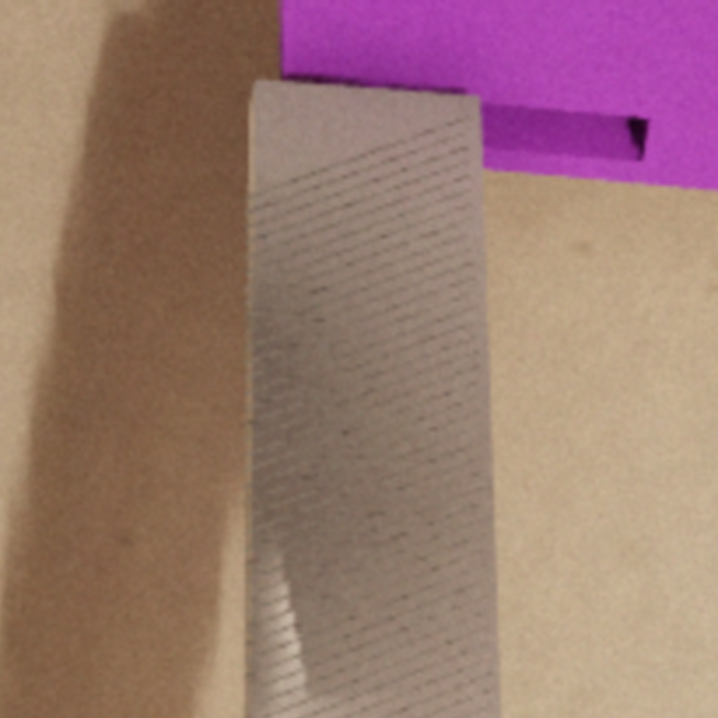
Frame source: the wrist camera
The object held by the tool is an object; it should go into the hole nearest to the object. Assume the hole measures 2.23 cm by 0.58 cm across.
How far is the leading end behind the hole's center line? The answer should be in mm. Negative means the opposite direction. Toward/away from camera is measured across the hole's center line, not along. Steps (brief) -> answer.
Leading end at (364, 95), hole at (521, 128)
Gap along the axis ≈ 2.8 mm
Pushed straight in, it lands at (367, 68)
Its miss has a component of 44.6 px toward the viewer
Scale that way ≈ 7.91 px/mm
Offset = 44.6 / 7.91 = 5.6 mm
=> -5.6
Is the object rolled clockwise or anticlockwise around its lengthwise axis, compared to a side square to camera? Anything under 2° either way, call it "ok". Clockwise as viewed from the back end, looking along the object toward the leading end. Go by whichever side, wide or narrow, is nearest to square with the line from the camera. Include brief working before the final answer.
Across its leading end, its midline runs from (252, 81) to (475, 109)
Square to the camera, that would run from (250, 96) to (478, 95)
So it's rolled about 11° clockwise
=> clockwise
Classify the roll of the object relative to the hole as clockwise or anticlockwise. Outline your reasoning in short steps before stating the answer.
Across its leading end, its midline runs from (252, 81) to (475, 109)
Matched to the hole, that would run from (250, 94) to (478, 96)
So it's rolled about 10° clockwise
=> clockwise
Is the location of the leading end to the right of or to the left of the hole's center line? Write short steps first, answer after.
Leading end at (364, 95), hole at (521, 128)
Gap along the axis ≈ 2.8 mm
Pushed straight in, it lands at (367, 68)
Its miss has a component of 158.8 px to the left
Scale that way ≈ 11.39 px/mm
Offset = 158.8 / 11.39 = 13.9 mm
=> left
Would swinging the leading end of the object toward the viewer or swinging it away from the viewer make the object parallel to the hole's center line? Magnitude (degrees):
away, 1°
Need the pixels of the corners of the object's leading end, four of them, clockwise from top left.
(255, 66), (481, 94), (470, 124), (248, 97)
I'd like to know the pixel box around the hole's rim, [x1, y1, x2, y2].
[397, 94, 649, 160]
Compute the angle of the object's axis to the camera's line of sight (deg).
53°
